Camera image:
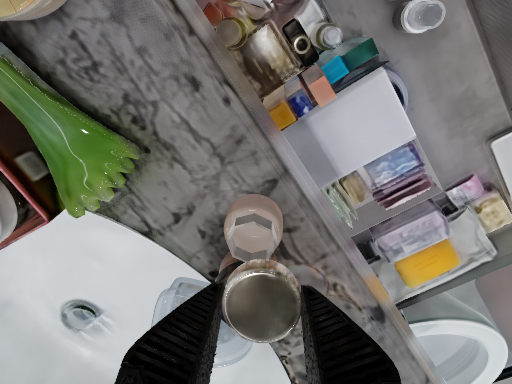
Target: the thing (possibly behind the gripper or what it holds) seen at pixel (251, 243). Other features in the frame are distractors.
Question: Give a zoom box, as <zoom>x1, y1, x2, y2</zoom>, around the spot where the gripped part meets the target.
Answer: <zoom>210, 210, 380, 380</zoom>
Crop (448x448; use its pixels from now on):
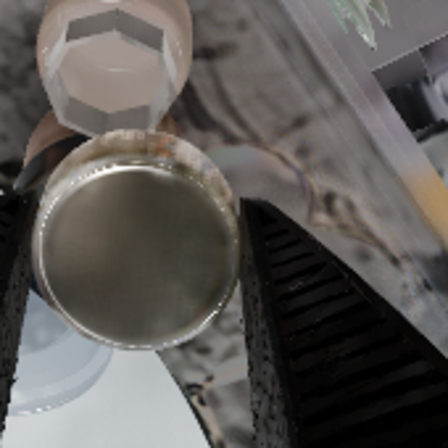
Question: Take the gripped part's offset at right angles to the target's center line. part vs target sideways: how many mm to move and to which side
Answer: 7.8 mm, left
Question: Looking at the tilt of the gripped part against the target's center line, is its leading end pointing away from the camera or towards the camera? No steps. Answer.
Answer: away
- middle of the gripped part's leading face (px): (137, 220)
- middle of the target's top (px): (109, 88)
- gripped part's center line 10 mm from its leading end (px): (136, 248)
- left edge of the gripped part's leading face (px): (39, 210)
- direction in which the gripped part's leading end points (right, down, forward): [0.04, -0.17, 0.98]
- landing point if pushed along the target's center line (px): (145, 91)
